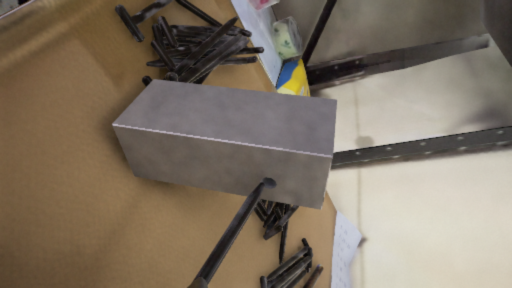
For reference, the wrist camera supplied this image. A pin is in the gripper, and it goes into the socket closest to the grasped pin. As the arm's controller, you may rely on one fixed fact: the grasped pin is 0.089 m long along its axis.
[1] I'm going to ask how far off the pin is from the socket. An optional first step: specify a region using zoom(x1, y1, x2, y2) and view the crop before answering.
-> zoom(180, 160, 280, 260)
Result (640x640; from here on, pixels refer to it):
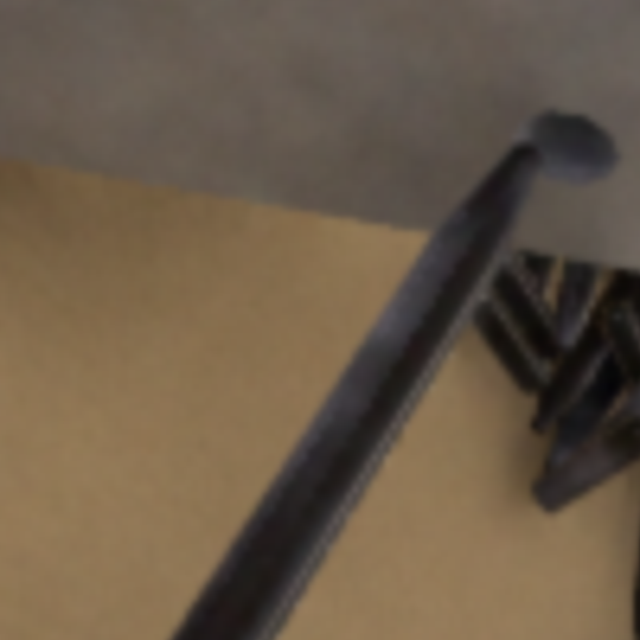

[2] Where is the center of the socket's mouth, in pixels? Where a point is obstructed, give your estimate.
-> [566, 148]

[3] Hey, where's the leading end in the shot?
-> [532, 147]

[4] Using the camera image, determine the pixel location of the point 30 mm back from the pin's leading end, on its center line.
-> [279, 551]

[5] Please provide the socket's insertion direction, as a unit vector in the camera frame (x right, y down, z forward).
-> [0.23, -0.66, 0.72]

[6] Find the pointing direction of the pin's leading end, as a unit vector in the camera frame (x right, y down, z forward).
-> [0.48, -0.67, 0.57]

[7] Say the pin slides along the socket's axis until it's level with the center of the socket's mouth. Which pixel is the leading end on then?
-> [536, 132]

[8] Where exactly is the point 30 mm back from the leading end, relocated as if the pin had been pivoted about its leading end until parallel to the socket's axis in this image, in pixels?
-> [410, 573]

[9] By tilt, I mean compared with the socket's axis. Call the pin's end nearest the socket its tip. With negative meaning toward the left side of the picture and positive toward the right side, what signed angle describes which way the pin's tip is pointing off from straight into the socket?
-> +14°

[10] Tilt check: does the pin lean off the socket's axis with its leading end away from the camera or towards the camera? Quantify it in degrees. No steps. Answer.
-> Towards, 9°

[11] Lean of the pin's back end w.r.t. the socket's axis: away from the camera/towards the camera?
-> Away
